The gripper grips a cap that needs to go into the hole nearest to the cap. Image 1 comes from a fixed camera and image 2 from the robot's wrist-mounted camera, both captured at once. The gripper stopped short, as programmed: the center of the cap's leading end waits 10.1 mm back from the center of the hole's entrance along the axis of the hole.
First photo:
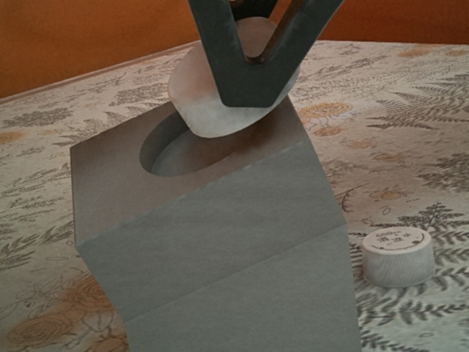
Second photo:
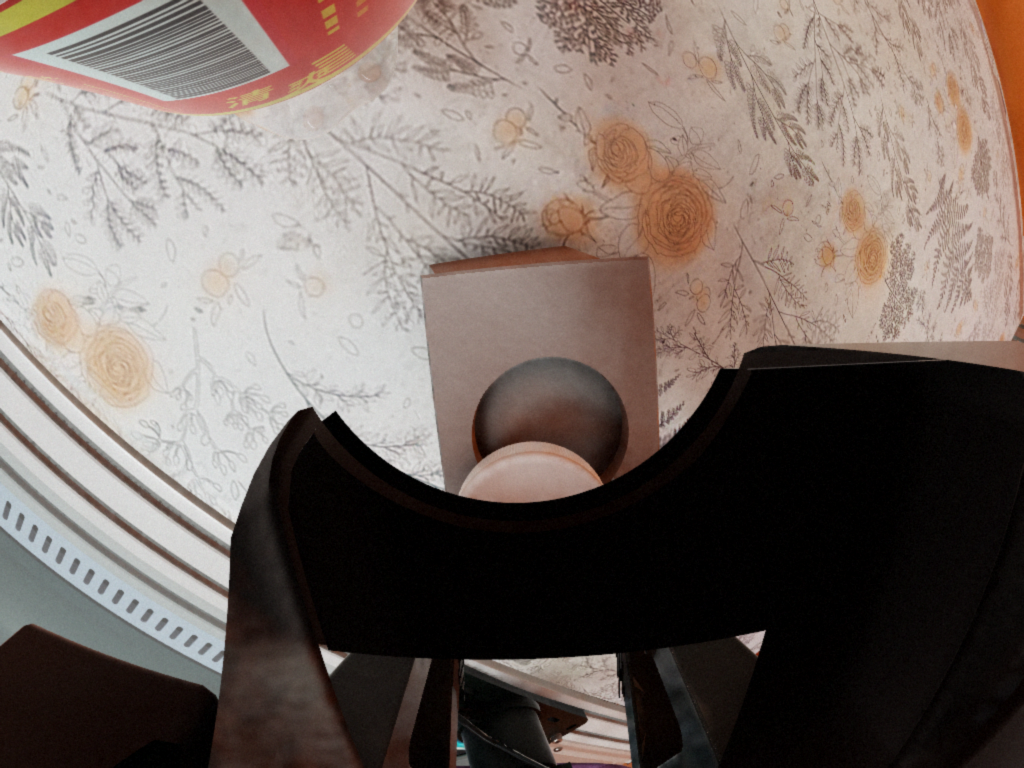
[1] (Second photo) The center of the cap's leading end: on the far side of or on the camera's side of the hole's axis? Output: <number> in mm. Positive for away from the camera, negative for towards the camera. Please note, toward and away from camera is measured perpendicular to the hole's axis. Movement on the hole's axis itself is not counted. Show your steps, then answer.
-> The second photo: leading end at [532, 517], hole at [551, 436]
The first photo: leading end at [243, 92], hole at [199, 133]
Let g be the gap along the axis, d the offset away from the second photo's camera, and s the offset to the right in the second photo
s ≈ -7.6 mm
In the second photo it looks 19.1 mm out along the axis: 0.27 g + 0.96 d + 0.11 s = 19.1
In the first photo it looks 4.8 mm out along the axis: 0.87 g - 0.02 d + 0.49 s = 4.8
Solving: g = 10.2 mm, d = 17.9 mm
=> 17.9

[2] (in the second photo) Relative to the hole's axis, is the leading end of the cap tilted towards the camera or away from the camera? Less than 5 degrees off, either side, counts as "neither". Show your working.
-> If it were straight, the cap would be seen about 25° from end-on
It's seen about 16° from end-on
Its back end leans 25 - 16 = 9° towards the camera, so its leading end points away from the camera
=> Away

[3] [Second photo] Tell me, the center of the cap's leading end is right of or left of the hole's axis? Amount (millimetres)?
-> 7.6 mm left
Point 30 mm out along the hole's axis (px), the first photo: [159, 55]
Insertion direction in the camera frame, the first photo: [0.38, 0.75, 0.53]
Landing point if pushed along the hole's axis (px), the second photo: [531, 502]
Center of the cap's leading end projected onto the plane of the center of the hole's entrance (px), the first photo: [255, 118]

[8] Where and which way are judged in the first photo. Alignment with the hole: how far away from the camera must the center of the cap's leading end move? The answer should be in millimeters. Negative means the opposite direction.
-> 7.7
